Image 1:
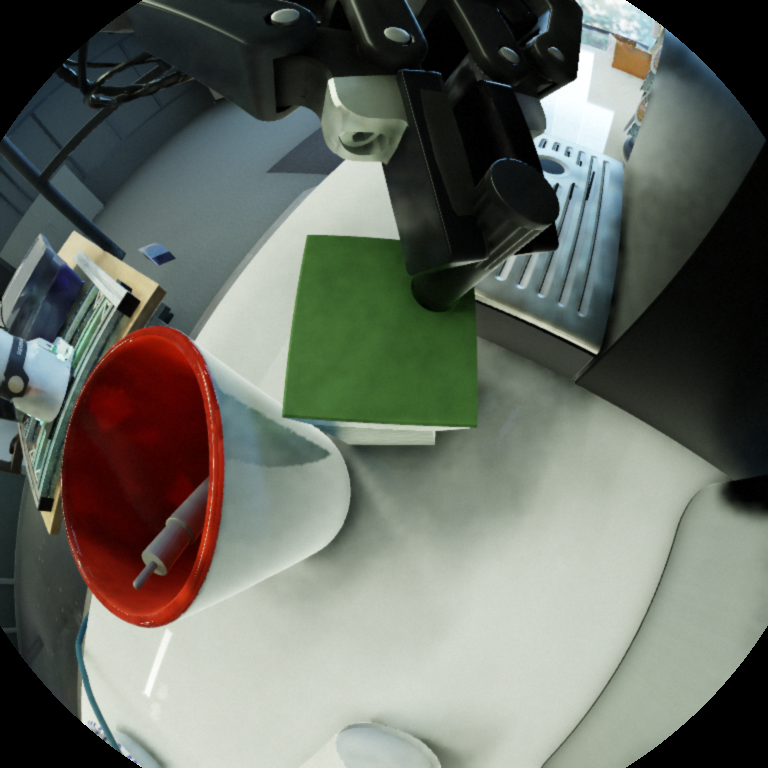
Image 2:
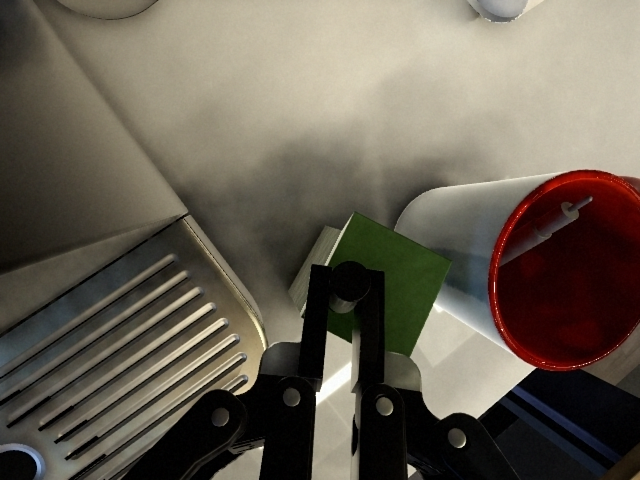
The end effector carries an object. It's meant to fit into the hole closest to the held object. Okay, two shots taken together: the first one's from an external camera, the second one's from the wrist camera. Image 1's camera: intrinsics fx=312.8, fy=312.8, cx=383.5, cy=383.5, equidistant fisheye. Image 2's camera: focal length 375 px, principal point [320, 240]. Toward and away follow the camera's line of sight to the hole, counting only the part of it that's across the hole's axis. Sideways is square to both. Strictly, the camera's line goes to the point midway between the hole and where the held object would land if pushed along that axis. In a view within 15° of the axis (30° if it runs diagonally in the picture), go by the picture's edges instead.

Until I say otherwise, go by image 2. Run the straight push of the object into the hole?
No. Swing the object's rear end 3 degrees to the right and 7 degrees toward the bottom of the picture, pivoting on its leading end. Then guide it straight in.
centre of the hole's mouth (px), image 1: [436, 288]
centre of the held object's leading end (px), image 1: [437, 285]
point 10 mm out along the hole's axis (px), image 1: [446, 270]
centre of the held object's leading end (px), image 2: [341, 297]
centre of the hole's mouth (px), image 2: [341, 297]
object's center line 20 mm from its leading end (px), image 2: [345, 291]
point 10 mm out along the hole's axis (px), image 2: [344, 296]
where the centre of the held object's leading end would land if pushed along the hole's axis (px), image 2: [341, 297]
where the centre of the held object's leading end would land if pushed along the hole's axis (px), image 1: [435, 287]
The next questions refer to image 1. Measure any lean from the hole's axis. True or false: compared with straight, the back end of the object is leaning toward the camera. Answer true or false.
true
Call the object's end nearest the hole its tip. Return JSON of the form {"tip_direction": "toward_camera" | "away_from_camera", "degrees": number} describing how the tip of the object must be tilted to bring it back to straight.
{"tip_direction": "toward_camera", "degrees": 2}
